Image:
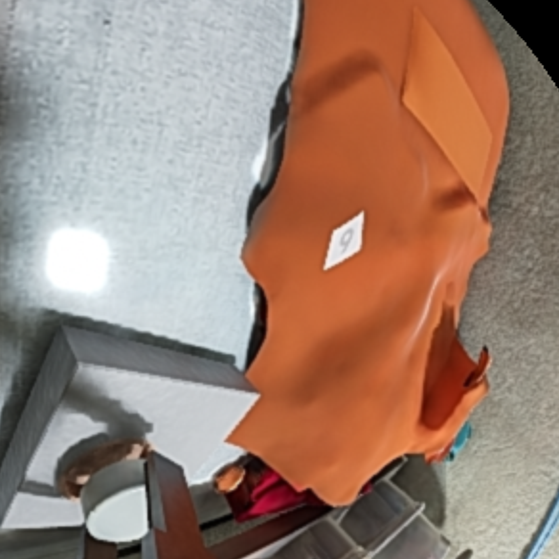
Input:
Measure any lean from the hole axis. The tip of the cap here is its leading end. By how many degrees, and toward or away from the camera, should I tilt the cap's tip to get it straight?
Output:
8 degrees, toward the camera.

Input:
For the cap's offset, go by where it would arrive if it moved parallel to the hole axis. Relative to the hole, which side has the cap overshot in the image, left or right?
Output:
Right

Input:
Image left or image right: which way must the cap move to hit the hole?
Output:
Image left

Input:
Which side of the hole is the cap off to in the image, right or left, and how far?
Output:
Right, 3.5 mm

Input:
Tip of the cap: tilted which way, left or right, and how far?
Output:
5° to the right
